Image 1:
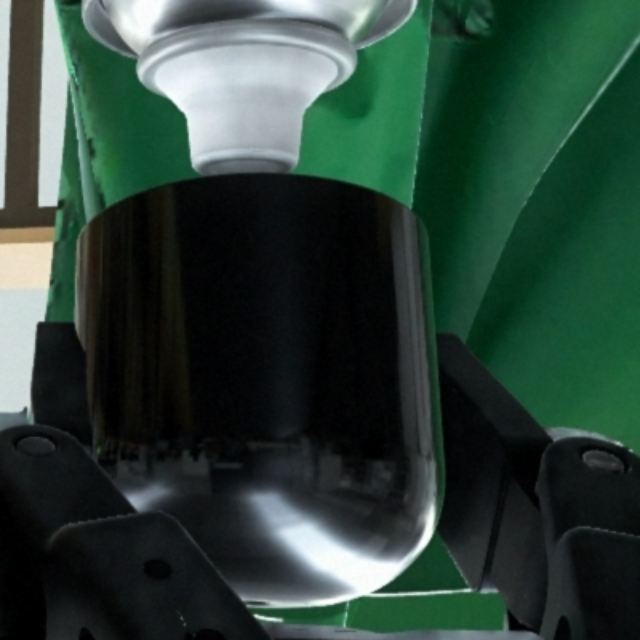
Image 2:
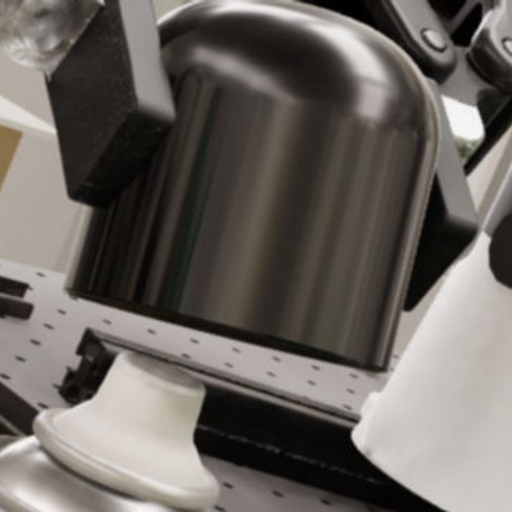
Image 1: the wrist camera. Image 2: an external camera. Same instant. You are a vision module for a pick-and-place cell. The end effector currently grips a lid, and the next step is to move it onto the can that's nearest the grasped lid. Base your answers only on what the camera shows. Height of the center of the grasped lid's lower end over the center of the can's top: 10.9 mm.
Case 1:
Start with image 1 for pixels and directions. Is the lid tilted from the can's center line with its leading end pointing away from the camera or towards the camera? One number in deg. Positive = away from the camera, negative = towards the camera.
15
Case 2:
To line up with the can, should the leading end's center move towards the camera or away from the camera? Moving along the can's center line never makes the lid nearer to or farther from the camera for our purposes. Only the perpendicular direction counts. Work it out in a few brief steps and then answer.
Image 1: leading end at [246, 252], can at [244, 169]
Image 2: leading end at [224, 333], can at [163, 369]
Let g be the gap along the axis, d the offset away from image 1's camera, and s the offset to the right in image 1
s ≈ 0.3 mm
In image 1 it looks 13.1 mm out along the axis: 0.97 g + 0.24 d = 13.1
In image 2 it looks 6.8 mm across the axis (right is positive): 0.63 d + 0.77 s = 6.8
Solving: g = 10.9 mm, d = 10.4 mm
So: towards
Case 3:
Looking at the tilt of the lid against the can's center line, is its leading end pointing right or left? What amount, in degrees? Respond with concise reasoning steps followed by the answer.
Leading end at [246, 252]
50 mm back along its center line: [253, 579]
If it were straight, that would be at [246, 579]
The difference has a component of 6.4 px right
At about 7.09 px/mm, that's 6.4 / 7.09 = 0.9 mm
Its back end leans asin(0.9 / 50) = 1° that way, so its leading end points left
So: left, 1 degree
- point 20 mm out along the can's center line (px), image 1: [244, 302]
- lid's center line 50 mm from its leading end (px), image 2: [301, 29]
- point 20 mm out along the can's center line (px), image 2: [210, 257]
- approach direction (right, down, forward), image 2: [-0.39, 0.90, 0.19]
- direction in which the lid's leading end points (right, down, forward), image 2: [-0.24, 0.97, -0.01]
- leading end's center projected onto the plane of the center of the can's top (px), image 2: [198, 395]
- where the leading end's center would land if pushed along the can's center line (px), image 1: [246, 184]
